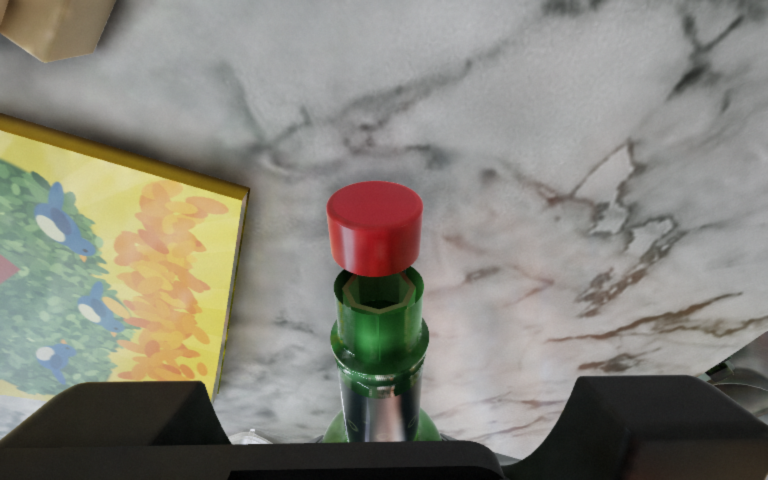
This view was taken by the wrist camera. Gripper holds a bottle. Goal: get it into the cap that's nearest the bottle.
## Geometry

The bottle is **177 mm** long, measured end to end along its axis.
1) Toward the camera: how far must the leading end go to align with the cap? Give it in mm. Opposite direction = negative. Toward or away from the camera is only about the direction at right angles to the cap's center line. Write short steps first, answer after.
Leading end at [378, 283], cap at [375, 246]
Gap along the axis ≈ 4.1 mm
Pushed straight in, it lands at [378, 271]
Its miss has a component of 24.3 px toward the camera
Scale that way ≈ 2.54 px/mm
Offset = 24.3 / 2.54 = 9.6 mm
Answer: -9.6
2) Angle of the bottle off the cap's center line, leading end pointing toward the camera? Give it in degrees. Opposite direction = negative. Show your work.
Leading end at [378, 283]
50 mm back along its center line: [381, 403]
If it were straight, that would be at [380, 389]
The difference has a component of 14.1 px toward the camera
At about 2.94 px/mm, that's 14.1 / 2.94 = 4.8 mm
Its rear end leans asin(4.8 / 50) = 6° that way, so its leading end points away from the camera
Answer: -6
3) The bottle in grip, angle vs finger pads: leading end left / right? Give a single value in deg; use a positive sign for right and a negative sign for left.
-1
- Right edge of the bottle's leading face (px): [423, 282]
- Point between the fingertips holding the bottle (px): [378, 443]
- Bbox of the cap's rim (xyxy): [333, 223, 418, 275]
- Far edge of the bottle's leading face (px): [378, 258]
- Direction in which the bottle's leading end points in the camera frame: [-0.01, -0.86, -0.52]
